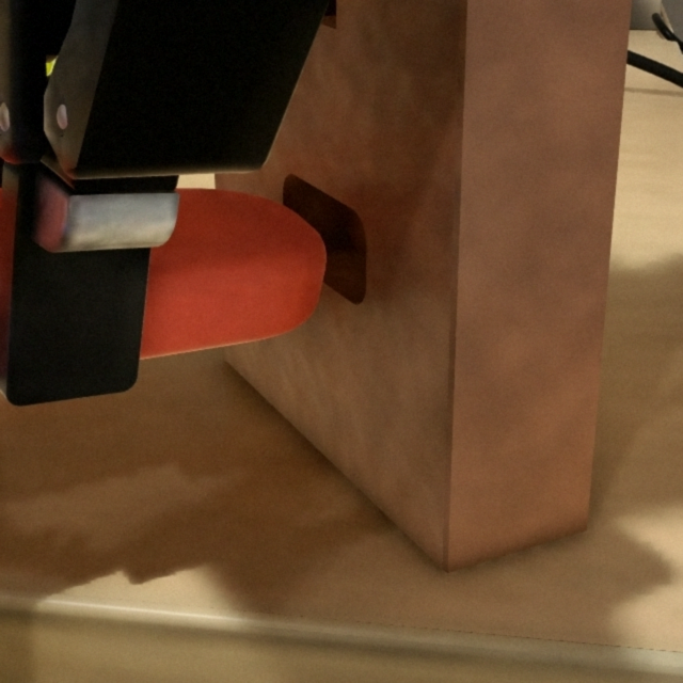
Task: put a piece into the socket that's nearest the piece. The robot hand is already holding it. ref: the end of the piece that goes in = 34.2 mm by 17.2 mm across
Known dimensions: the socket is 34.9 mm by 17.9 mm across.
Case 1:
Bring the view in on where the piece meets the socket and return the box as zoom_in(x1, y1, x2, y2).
zoom_in(40, 50, 450, 460)
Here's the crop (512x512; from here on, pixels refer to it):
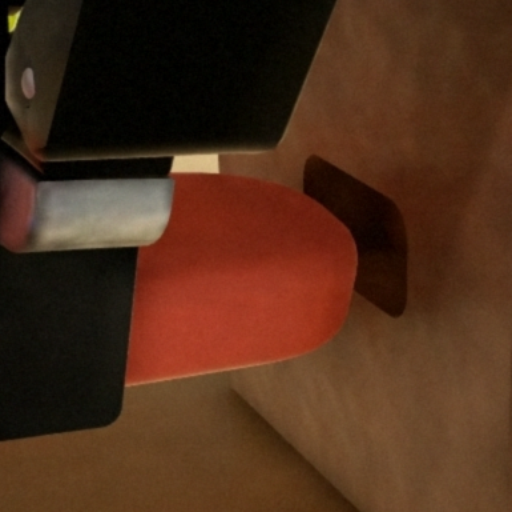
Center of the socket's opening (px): (352, 233)
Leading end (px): (329, 258)
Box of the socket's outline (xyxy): [303, 156, 407, 317]
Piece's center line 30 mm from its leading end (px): (151, 271)
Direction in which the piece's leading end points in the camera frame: [0.83, -0.10, 0.55]
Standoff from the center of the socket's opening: 2.0 mm
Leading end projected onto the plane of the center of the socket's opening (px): (341, 256)
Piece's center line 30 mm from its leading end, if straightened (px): (142, 291)
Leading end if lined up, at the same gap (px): (340, 235)
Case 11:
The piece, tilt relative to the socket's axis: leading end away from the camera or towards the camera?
Away
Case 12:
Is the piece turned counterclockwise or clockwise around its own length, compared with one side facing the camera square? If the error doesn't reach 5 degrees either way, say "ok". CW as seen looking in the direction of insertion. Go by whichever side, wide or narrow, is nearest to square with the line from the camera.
Clockwise
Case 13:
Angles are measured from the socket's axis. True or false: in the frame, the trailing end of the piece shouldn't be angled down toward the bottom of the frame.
False
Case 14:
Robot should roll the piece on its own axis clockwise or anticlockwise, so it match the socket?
anticlockwise
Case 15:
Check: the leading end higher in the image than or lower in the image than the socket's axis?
Lower
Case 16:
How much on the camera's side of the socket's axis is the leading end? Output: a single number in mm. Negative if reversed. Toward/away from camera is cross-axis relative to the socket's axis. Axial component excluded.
-5.3
